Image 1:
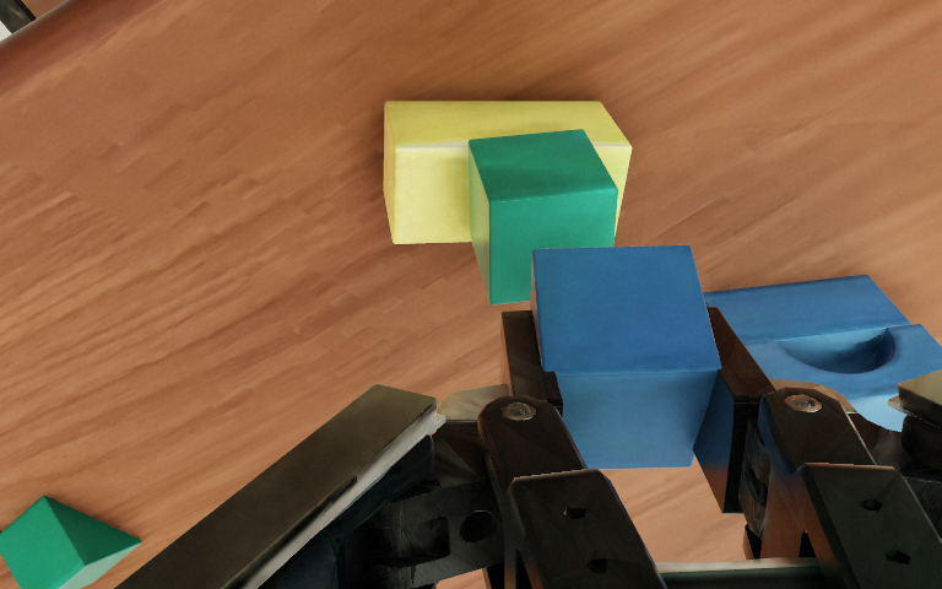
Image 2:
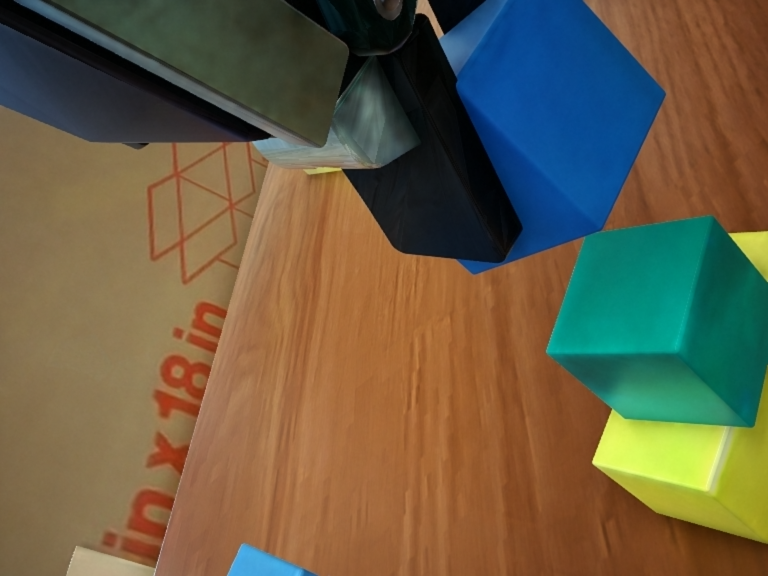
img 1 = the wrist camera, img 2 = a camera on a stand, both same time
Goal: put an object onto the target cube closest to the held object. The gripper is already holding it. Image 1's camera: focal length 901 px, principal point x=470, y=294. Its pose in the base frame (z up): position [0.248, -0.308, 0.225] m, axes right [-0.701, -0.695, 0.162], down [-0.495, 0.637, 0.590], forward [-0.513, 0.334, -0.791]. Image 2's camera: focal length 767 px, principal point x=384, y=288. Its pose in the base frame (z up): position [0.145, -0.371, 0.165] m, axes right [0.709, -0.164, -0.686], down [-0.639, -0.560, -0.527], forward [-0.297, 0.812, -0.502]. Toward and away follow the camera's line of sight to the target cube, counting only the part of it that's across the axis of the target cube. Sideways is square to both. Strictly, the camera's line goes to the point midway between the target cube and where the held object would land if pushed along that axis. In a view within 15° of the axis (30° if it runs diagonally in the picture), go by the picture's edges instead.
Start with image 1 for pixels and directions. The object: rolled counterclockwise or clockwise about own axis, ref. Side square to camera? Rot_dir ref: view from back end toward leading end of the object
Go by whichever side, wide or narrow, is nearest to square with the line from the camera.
Clockwise
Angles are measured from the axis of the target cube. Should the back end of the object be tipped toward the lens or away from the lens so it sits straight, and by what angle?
Toward the lens, 7.4°
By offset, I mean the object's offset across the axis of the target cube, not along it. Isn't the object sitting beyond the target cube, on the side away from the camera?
No
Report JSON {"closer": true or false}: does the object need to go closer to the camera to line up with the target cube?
{"closer": false}
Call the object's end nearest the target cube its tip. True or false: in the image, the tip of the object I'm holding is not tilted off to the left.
True
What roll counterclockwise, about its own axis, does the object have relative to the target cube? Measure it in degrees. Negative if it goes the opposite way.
0.8
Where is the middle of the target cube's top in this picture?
x=552, y=249
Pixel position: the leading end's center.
x=604, y=299
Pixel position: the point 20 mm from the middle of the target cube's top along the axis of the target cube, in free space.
x=575, y=302
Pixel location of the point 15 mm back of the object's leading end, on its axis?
x=613, y=361
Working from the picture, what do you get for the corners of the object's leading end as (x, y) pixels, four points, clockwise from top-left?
x=532, y=247, x=691, y=242, x=667, y=346, x=527, y=350
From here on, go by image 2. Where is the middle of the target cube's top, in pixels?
x=625, y=285
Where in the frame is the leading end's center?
x=566, y=189
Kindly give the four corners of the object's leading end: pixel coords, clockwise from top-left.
x=538, y=158, x=669, y=93, x=604, y=232, x=473, y=277
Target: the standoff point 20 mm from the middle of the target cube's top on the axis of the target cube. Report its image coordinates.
x=565, y=226
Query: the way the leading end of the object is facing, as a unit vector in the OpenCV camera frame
[0.73, 0.62, 0.29]
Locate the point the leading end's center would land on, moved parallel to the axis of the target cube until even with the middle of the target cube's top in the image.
x=664, y=292
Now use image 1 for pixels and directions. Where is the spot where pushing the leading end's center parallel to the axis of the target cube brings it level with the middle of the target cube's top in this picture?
x=564, y=215
